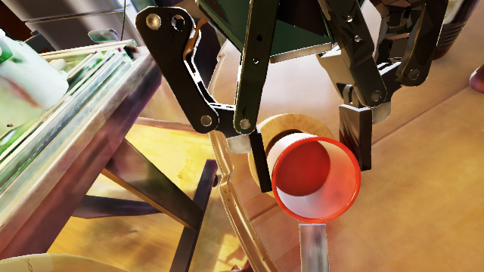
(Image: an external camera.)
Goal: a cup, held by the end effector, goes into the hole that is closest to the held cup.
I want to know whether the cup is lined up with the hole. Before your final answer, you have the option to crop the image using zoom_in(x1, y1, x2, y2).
zoom_in(220, 80, 360, 220)
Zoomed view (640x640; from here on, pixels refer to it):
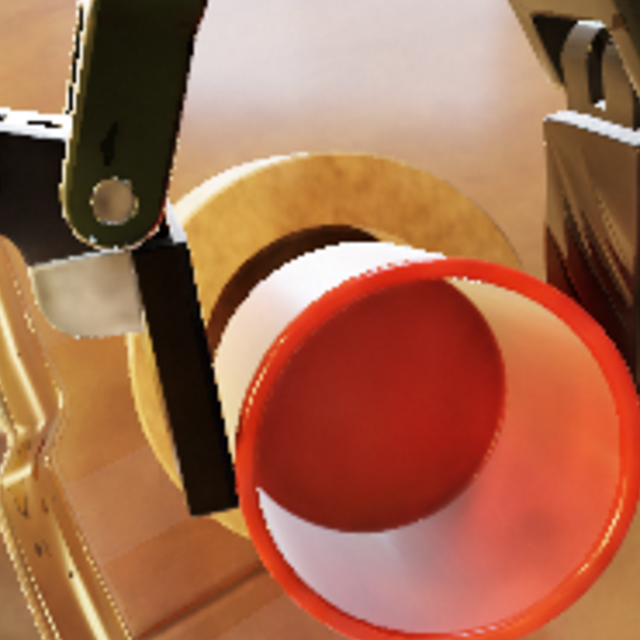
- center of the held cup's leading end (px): x=360, y=392
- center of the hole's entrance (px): x=336, y=357
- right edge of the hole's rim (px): x=470, y=357
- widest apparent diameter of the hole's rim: 269 px
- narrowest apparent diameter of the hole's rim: 261 px
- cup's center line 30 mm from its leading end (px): x=426, y=449
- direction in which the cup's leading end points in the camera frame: [0.00, -0.10, 1.00]
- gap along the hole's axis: 23.4 mm
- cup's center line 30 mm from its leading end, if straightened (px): x=424, y=446
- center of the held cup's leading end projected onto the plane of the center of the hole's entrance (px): x=326, y=364
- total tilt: 1.0°
